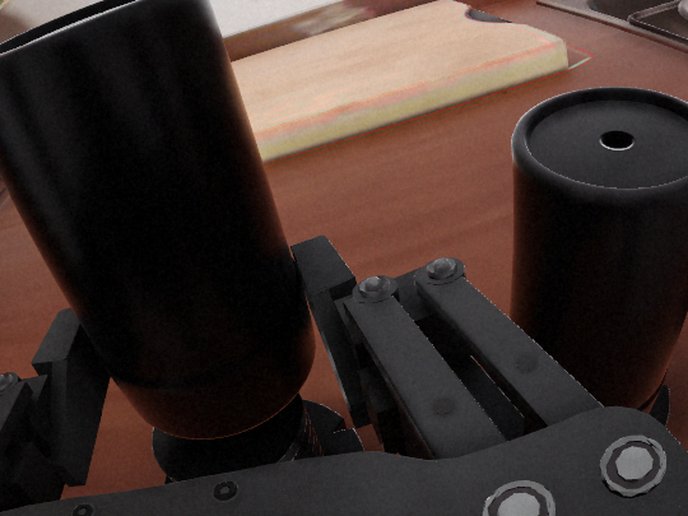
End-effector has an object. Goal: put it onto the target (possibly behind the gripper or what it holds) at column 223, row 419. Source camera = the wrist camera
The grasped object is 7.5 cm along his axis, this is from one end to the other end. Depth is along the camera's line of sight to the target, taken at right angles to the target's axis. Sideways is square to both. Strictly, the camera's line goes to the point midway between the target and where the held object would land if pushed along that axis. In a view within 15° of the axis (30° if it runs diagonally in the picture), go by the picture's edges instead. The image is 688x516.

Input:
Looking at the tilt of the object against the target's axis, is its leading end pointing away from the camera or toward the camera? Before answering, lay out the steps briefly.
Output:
Leading end at [218, 356]
50 mm back along its center line: [131, 160]
If it were straight, that would be at [120, 158]
The difference has a component of 5.3 px toward the camera
At about 1.85 px/mm, that's 5.3 / 1.85 = 2.9 mm
Its top leans asin(2.9 / 50) = 3° that way, so its leading end points away from the camera
Answer: Away
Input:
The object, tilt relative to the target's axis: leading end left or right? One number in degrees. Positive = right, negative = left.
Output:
-2
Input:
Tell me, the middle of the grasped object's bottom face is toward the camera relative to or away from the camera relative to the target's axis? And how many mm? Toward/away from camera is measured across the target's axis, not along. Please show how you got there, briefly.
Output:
Leading end at [218, 356], target at [223, 419]
Gap along the axis ≈ 11.4 mm
Pushed straight on, it lands at [234, 386]
Its miss has a component of 24.1 px away from the camera
Scale that way ≈ 3.22 px/mm
Offset = 24.1 / 3.22 = 7.5 mm
Answer: Away, 7.5 mm
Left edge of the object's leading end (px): [129, 398]
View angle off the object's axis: 43 degrees
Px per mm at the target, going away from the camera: 3.4
